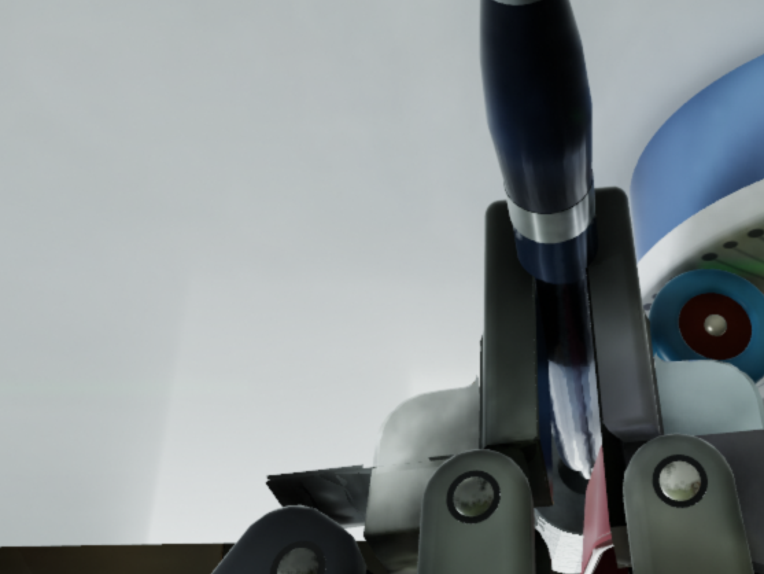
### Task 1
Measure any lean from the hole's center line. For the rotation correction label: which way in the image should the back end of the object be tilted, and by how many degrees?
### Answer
Right, 9°
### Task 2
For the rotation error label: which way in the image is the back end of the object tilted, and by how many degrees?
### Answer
Left, 9°
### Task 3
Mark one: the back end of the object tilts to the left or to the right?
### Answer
left
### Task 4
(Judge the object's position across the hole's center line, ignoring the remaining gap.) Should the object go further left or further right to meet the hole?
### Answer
left
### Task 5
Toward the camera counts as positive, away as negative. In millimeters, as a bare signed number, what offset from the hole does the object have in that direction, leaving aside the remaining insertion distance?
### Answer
2.9
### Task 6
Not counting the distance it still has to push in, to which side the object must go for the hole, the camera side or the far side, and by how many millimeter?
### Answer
To the far side, 2.9 mm.
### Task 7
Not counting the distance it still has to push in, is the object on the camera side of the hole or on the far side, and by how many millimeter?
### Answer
On the camera side, 2.9 mm.
